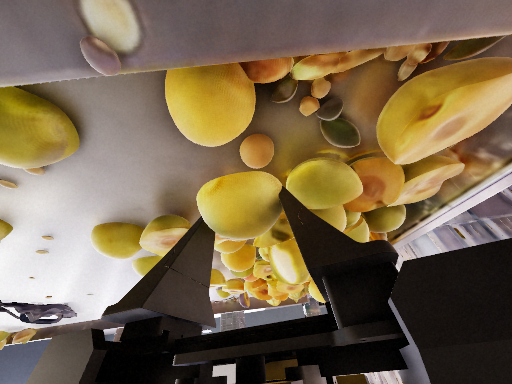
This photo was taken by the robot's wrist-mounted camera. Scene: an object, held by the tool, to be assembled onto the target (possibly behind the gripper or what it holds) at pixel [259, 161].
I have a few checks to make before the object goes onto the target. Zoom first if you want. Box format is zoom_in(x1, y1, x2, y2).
zoom_in(180, 120, 330, 270)
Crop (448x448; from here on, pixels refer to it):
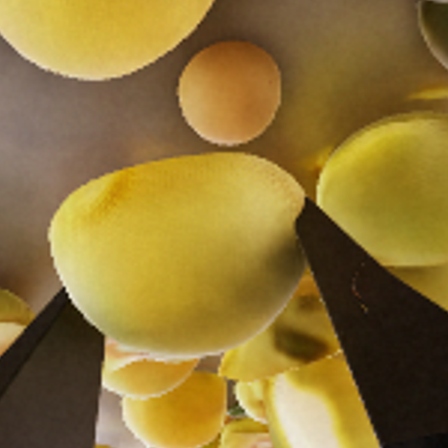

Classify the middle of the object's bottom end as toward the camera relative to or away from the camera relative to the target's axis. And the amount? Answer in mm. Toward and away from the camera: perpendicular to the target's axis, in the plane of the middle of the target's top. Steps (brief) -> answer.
Leading end at (182, 232), target at (236, 123)
Gap along the axis ≈ 30.7 mm
Pushed straight on, it lands at (174, 145)
Its miss has a component of 13.5 px away from the camera
Scale that way ≈ 2.53 px/mm
Offset = 13.5 / 2.53 = 5.3 mm
Answer: away, 5.3 mm

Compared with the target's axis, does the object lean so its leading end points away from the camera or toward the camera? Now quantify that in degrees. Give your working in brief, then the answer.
Leading end at (182, 232)
30 mm back along its center line: (194, 341)
If it were straight, that would be at (192, 342)
The difference has a component of 0.2 px toward the camera
At about 1.91 px/mm, that's 0.2 / 1.91 = 0.1 mm
Its rear end leans asin(0.1 / 30) = 0° that way
Answer: 0 deg
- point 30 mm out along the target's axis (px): (252, 206)
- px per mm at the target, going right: 3.6
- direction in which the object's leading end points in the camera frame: [-0.14, -0.79, 0.60]
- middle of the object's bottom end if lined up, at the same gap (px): (253, 209)
